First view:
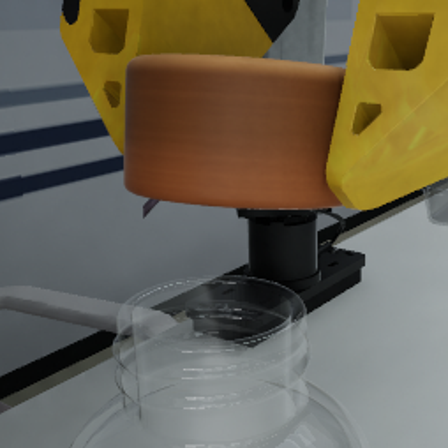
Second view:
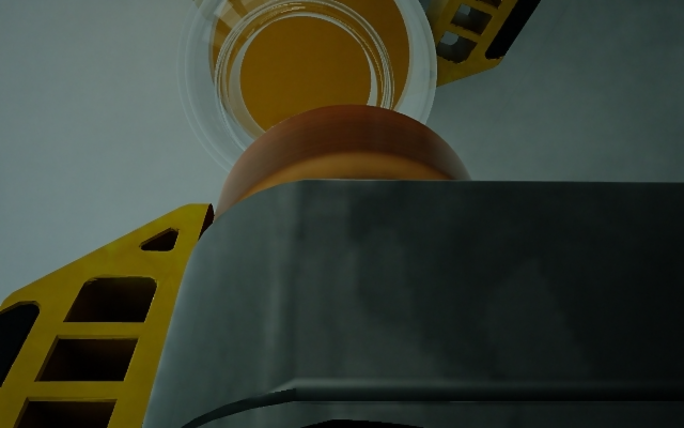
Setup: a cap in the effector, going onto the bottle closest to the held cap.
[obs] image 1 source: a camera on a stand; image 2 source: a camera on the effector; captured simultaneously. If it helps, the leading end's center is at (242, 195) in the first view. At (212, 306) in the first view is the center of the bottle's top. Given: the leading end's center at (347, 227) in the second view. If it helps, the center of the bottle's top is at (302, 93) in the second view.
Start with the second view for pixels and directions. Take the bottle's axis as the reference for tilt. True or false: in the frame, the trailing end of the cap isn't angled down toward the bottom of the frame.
False

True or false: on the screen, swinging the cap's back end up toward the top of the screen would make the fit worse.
False

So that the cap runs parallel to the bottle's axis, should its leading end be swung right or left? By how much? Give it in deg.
right, 1 degree

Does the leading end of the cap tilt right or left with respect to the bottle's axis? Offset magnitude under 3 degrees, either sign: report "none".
none

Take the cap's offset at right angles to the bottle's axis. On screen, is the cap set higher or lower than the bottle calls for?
lower

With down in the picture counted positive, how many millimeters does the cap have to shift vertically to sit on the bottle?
-23 mm
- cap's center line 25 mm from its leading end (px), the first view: (247, 75)
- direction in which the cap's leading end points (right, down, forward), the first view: [-0.06, 0.98, 0.18]
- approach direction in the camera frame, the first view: [0.00, 0.95, 0.32]
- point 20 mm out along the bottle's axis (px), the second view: (299, 108)
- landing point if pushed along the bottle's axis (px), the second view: (345, 204)
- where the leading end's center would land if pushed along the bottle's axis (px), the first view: (244, 263)

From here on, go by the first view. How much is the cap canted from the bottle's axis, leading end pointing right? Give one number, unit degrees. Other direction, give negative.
-4

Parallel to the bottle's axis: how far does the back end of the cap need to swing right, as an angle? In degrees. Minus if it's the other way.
-4

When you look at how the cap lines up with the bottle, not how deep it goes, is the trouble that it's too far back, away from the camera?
Yes
